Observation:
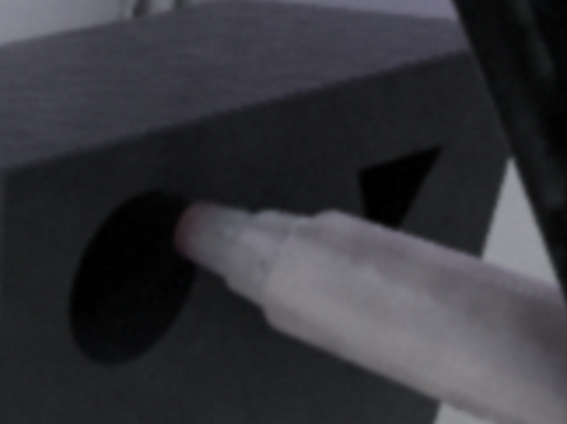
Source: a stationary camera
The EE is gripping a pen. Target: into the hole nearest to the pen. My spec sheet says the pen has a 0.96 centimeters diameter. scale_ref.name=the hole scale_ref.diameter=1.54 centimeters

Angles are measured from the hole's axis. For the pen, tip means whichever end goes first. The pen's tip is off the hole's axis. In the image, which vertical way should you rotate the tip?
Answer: Down
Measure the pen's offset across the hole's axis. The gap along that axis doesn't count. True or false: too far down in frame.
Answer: False
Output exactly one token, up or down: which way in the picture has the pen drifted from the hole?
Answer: up
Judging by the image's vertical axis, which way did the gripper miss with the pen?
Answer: Up
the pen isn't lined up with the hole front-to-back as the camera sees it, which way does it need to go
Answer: forward, toward the camera
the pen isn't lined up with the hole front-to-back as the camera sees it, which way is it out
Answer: back, away from the camera
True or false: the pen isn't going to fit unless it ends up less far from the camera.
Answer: True
